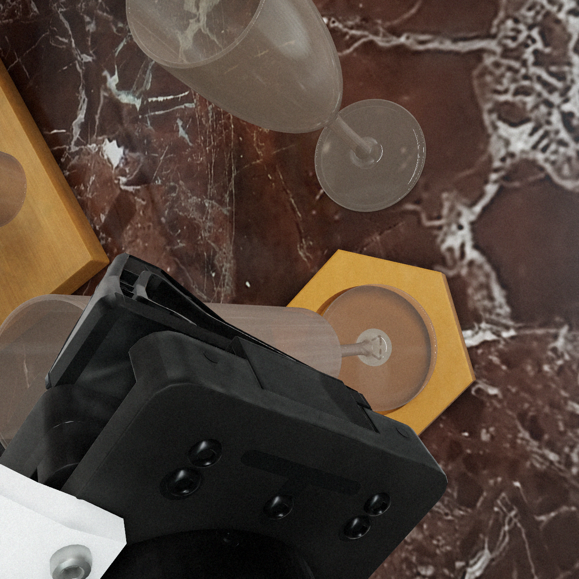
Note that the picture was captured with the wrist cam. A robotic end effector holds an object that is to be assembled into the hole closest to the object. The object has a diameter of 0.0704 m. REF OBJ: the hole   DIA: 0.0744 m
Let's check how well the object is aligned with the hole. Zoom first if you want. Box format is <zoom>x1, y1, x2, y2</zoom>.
<zoom>280, 210, 520, 450</zoom>
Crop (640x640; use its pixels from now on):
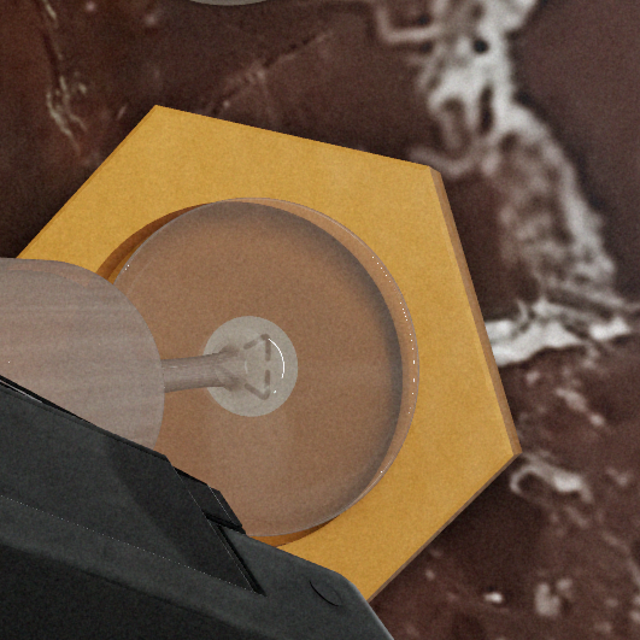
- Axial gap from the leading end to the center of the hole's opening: 5 mm
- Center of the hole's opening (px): (227, 375)
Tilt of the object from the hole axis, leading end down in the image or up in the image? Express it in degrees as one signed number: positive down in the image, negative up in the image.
-2
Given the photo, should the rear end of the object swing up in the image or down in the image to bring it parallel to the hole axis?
Up
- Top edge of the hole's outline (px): (225, 201)
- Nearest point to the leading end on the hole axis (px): (220, 375)
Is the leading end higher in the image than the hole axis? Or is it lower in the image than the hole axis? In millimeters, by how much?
Higher, 2 mm
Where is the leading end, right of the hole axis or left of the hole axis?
Right
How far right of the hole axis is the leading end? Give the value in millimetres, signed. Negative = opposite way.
7
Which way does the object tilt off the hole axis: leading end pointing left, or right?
Right
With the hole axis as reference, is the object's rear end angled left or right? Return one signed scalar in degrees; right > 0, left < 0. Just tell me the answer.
-4
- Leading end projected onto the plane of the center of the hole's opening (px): (258, 365)
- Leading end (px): (252, 365)
